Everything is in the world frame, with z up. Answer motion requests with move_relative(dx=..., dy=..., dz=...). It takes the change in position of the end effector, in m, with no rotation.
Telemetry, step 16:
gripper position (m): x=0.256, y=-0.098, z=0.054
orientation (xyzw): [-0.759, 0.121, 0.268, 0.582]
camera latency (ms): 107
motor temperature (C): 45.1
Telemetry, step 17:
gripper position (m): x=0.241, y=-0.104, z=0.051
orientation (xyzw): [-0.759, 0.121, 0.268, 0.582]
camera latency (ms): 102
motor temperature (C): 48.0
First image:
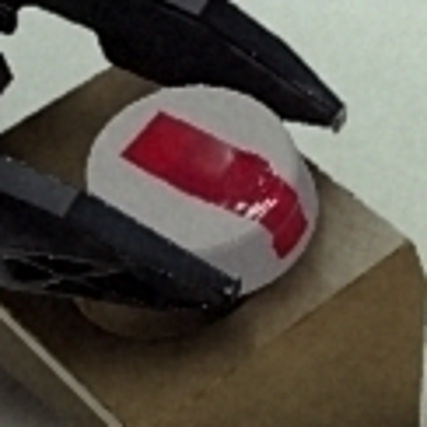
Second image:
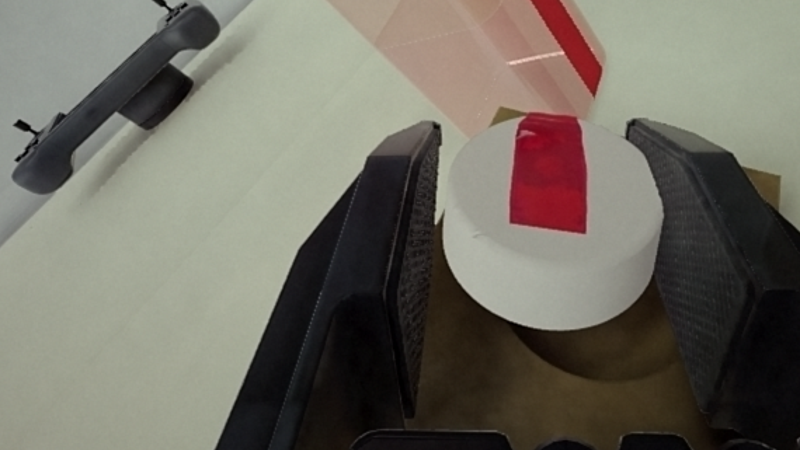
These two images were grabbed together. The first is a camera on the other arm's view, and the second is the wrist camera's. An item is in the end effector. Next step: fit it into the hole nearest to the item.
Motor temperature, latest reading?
48.0 C
